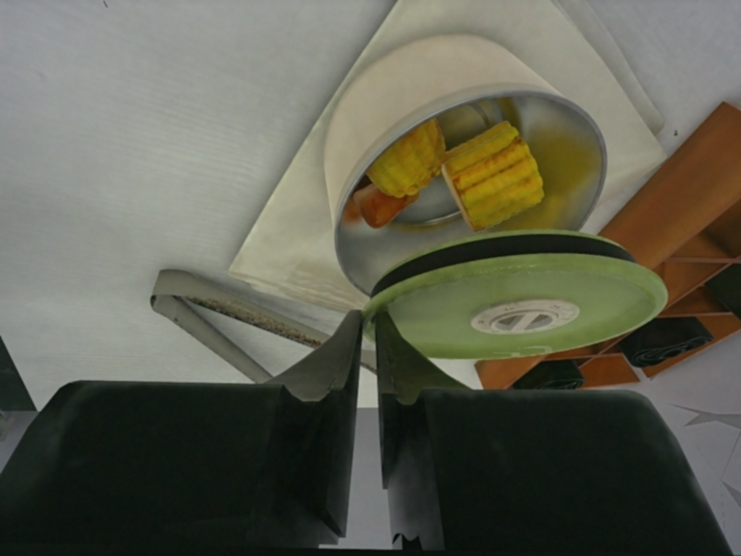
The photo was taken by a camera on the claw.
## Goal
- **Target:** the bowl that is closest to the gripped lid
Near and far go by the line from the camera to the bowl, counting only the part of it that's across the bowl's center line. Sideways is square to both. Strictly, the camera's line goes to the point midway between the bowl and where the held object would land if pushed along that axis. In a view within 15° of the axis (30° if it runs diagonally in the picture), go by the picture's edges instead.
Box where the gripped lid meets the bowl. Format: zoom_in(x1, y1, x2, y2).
zoom_in(270, 0, 730, 460)
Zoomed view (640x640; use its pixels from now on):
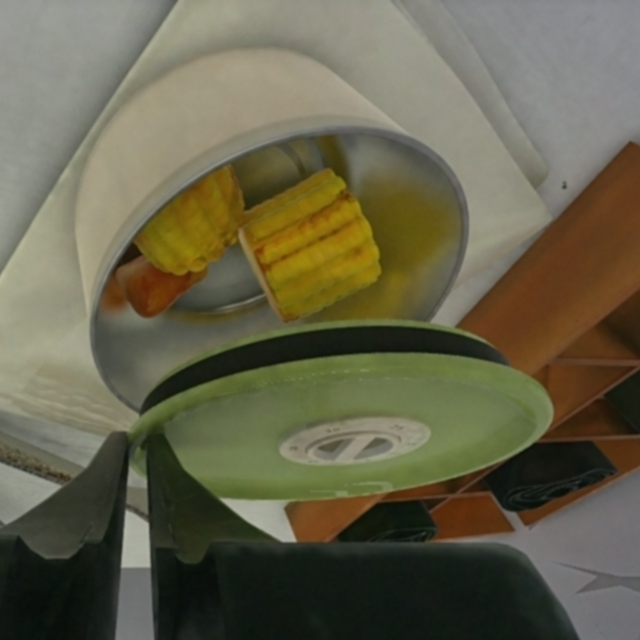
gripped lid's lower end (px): (306, 411)
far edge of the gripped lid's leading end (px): (334, 456)
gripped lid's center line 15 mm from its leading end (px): (312, 456)
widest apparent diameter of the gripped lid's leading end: 365 px
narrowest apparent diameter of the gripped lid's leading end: 135 px
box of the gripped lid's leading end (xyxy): [141, 318, 504, 460]
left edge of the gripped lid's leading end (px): (157, 436)
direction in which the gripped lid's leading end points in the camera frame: [0.01, -0.90, 0.44]
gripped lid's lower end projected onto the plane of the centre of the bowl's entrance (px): (283, 365)
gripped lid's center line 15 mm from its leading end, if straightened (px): (325, 450)
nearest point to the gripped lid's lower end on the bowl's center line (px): (298, 369)
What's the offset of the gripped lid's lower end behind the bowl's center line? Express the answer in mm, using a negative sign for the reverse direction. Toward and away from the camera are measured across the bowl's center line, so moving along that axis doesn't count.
23.8
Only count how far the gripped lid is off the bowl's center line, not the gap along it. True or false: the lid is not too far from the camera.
False
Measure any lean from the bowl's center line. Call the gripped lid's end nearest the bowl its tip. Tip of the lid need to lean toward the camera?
No
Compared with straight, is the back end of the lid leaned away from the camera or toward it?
Away from the camera
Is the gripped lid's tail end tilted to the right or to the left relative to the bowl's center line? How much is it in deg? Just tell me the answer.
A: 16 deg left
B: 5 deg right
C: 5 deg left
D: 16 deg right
A
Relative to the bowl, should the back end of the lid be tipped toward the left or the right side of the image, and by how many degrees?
Toward the right side, 16 degrees
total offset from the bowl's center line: 24.1 mm
